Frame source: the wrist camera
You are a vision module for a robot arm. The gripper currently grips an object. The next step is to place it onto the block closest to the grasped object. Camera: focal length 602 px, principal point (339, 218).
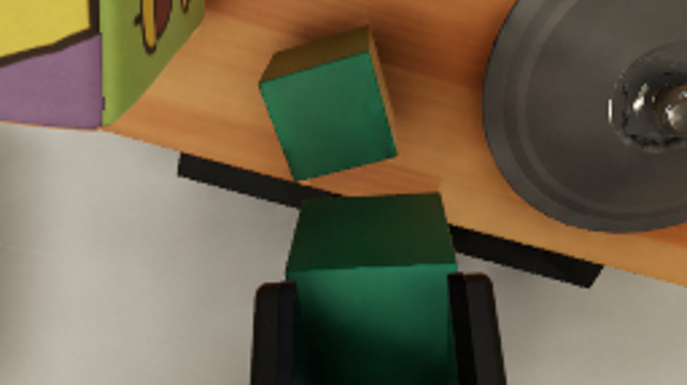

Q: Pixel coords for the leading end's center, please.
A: (375, 254)
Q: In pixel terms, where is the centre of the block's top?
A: (329, 121)
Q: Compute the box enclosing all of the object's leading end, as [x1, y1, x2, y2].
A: [302, 190, 442, 310]
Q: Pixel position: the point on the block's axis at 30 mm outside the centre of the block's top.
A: (320, 172)
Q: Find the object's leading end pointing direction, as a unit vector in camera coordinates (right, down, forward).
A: [0.05, -0.45, 0.89]
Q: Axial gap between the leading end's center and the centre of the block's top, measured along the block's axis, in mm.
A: 34.9 mm
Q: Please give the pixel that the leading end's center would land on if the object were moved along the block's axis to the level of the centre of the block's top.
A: (374, 182)
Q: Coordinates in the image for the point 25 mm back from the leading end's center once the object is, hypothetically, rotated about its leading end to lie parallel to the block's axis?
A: (375, 328)
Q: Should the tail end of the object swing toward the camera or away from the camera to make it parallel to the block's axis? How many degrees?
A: Away, 4 deg
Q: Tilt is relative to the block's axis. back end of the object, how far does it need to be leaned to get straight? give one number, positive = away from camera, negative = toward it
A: +4°
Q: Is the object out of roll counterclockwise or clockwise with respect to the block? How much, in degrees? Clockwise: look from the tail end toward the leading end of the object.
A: Clockwise, 12 deg
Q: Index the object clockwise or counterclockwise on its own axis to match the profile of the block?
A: Counterclockwise
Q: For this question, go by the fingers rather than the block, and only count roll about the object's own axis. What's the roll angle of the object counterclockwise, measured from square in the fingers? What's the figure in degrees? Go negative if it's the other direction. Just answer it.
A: 0
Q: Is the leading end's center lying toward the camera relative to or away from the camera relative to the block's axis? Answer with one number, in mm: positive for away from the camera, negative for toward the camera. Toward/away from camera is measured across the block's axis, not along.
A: 16.9
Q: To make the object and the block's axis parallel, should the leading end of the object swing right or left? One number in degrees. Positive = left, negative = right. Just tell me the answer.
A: 1
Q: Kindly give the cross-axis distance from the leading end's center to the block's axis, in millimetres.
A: 21.3 mm
